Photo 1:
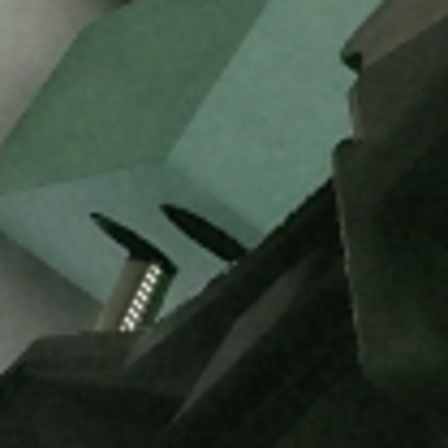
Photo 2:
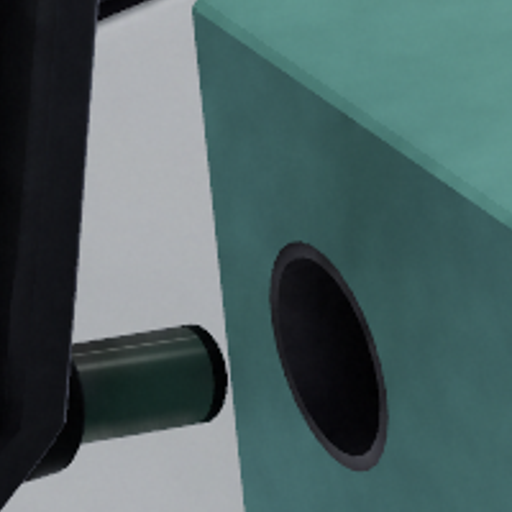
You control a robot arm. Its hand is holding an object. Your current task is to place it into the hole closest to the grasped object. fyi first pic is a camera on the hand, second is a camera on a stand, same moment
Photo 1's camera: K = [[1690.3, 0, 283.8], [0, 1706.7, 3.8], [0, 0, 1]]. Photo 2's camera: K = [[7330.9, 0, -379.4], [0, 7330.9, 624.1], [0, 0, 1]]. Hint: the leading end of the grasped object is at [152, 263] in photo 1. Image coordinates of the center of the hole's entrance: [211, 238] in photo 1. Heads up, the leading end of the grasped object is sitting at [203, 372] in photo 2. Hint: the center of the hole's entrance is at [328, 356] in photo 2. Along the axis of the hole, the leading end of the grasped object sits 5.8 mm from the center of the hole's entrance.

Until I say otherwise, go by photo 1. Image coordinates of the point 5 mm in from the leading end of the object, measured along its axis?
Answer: [133, 305]
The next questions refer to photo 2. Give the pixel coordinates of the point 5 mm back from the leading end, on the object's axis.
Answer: [127, 385]
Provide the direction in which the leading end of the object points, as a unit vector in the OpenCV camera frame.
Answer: [0.87, -0.16, 0.46]
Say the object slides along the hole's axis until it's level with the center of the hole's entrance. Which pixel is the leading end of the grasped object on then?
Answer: [295, 341]
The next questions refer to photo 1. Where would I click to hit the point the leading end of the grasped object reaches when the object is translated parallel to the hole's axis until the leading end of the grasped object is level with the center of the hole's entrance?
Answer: [181, 218]
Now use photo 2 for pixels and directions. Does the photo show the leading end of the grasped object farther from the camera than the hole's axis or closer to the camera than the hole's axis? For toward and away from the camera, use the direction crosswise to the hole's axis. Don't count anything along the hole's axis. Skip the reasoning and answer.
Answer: farther
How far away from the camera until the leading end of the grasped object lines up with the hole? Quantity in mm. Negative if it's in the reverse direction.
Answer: -3.6
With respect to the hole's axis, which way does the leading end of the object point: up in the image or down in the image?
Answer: down
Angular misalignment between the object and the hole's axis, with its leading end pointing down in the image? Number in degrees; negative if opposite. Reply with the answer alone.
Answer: 7.5
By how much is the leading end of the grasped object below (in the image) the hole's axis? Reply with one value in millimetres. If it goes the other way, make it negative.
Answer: -1.3
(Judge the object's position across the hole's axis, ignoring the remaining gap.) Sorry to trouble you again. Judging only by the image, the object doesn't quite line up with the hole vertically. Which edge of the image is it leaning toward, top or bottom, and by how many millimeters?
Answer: Top, 1.3 mm
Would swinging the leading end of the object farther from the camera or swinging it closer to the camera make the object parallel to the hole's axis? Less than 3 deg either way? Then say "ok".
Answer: closer
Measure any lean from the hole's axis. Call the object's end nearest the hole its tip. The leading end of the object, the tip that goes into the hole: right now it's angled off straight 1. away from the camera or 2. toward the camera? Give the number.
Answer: 1
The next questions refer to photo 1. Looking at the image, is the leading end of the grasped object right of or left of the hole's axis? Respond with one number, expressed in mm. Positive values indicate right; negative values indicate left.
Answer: -3.9
